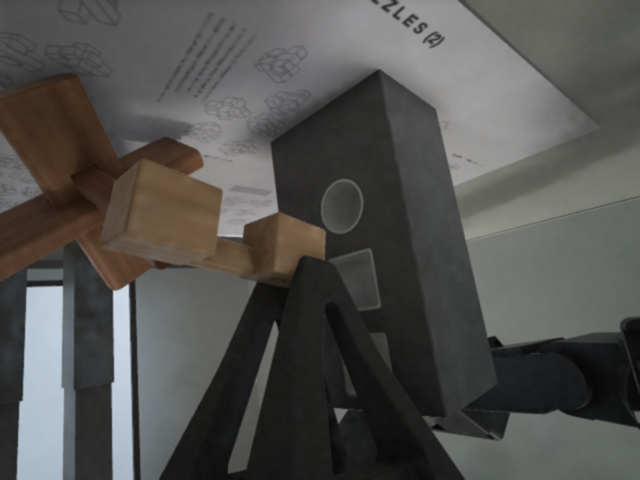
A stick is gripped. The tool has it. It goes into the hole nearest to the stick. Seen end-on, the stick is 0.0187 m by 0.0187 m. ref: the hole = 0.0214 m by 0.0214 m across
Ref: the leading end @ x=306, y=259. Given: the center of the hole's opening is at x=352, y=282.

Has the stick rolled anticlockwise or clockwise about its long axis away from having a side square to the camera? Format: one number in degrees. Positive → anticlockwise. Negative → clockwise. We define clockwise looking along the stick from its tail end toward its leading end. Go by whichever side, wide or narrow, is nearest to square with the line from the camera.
20

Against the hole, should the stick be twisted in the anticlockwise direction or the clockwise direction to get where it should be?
anticlockwise

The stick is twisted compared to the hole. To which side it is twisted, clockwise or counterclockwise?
Clockwise

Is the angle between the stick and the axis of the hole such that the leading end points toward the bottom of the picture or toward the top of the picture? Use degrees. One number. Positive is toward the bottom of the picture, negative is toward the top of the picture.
11

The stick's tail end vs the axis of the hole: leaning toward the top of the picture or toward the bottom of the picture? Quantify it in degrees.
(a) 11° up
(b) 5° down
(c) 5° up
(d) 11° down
a

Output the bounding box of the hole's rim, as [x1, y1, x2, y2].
[329, 250, 378, 311]

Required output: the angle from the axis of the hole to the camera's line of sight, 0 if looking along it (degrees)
38°

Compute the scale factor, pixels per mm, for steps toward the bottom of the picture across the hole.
2.5

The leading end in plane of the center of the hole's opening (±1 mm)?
No

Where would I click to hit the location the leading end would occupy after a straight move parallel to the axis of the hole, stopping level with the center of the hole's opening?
x=354, y=261

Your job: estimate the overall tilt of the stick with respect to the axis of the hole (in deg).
11°
